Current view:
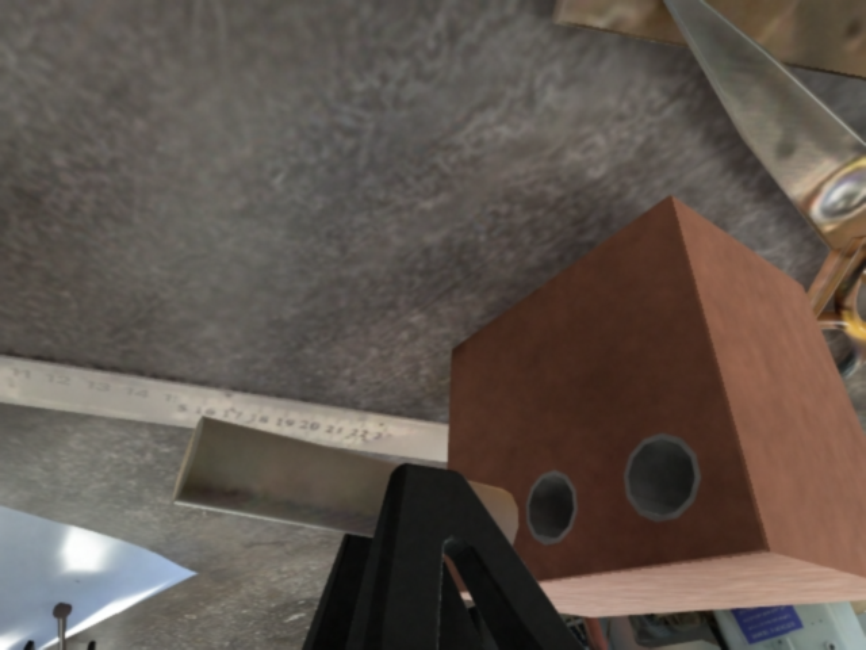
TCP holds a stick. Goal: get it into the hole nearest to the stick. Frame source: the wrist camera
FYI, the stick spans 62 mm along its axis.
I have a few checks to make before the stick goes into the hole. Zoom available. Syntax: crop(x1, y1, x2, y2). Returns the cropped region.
crop(230, 220, 660, 650)
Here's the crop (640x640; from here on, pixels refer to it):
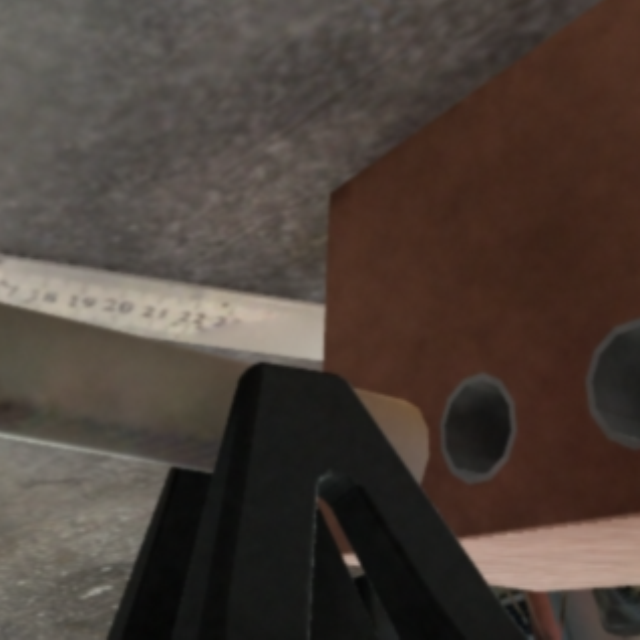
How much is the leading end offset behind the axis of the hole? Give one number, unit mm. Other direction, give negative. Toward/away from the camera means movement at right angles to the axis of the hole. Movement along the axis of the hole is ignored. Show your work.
Leading end at (397, 451), hole at (476, 427)
Gap along the axis ≈ 17.9 mm
Pushed straight in, it lands at (491, 472)
Its miss has a component of 21.3 px toward the viewer
Scale that way ≈ 4.66 px/mm
Offset = 21.3 / 4.66 = 4.6 mm
Answer: -4.6
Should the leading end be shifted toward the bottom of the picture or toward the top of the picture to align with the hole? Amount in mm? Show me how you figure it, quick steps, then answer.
Leading end at (397, 451), hole at (476, 427)
Gap along the axis ≈ 17.9 mm
Pushed straight in, it lands at (491, 472)
Its miss has a component of 40.1 px toward the bottom of the picture
Scale that way ≈ 6.83 px/mm
Offset = 40.1 / 6.83 = 5.9 mm
Answer: up, 5.9 mm
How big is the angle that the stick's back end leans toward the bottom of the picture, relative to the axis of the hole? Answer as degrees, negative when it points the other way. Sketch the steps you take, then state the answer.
Leading end at (397, 451)
50 mm back along its center line: (47, 379)
If it were straight, that would be at (51, 373)
The difference has a component of 7.7 px toward the bottom of the picture
At about 9.34 px/mm, that's 7.7 / 9.34 = 0.8 mm
Its back end leans asin(0.8 / 50) = 1° that way, so its leading end points toward the top of the picture
Answer: 1
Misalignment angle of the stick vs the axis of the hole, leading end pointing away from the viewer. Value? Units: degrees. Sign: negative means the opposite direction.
-1
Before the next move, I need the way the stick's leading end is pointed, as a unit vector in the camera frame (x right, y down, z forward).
[0.85, 0.32, 0.43]
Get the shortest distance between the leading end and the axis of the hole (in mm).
7.4 mm
